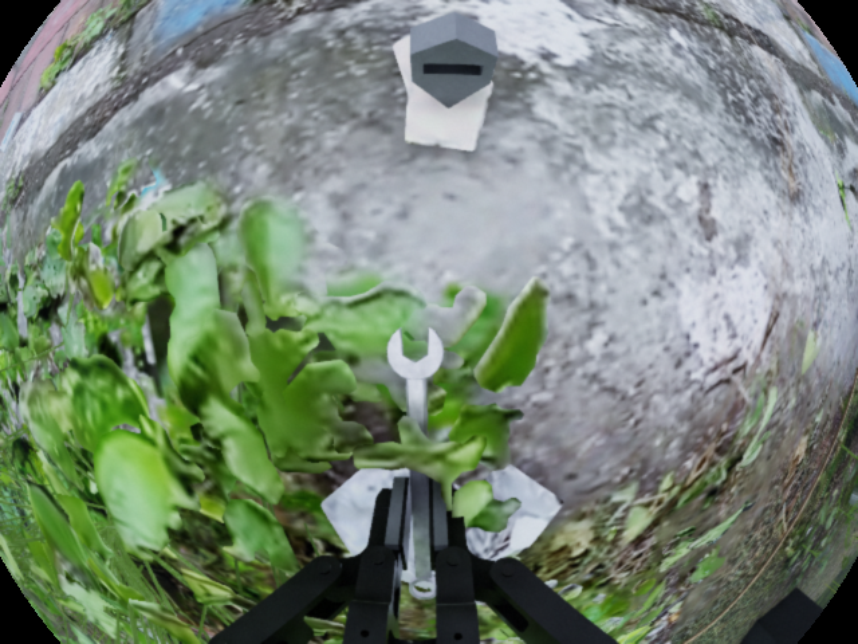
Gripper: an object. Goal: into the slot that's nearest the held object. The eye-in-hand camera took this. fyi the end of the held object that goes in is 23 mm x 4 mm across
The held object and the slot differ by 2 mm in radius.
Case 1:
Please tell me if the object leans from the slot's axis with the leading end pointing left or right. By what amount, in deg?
left, 1°
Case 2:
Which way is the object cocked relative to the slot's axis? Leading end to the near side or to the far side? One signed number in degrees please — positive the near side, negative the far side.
0
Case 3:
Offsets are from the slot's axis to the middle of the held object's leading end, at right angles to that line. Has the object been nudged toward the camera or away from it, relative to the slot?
Away from it
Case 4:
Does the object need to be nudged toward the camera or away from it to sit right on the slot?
Toward it
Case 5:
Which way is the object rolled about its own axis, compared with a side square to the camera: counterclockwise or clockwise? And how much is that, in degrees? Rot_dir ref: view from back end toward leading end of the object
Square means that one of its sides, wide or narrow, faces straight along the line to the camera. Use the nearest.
counterclockwise, 4°
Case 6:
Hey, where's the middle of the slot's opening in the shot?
(453, 69)
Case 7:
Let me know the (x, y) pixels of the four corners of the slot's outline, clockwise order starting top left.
(423, 63), (483, 65), (481, 75), (423, 73)
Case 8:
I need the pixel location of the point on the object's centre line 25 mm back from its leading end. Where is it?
(416, 387)
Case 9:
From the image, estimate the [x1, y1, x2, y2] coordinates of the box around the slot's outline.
[423, 63, 483, 75]
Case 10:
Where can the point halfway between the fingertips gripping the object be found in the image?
(419, 501)
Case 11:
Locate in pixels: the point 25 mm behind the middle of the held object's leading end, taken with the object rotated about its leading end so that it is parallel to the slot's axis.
(415, 387)
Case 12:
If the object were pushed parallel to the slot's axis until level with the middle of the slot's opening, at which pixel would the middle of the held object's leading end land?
(414, 75)
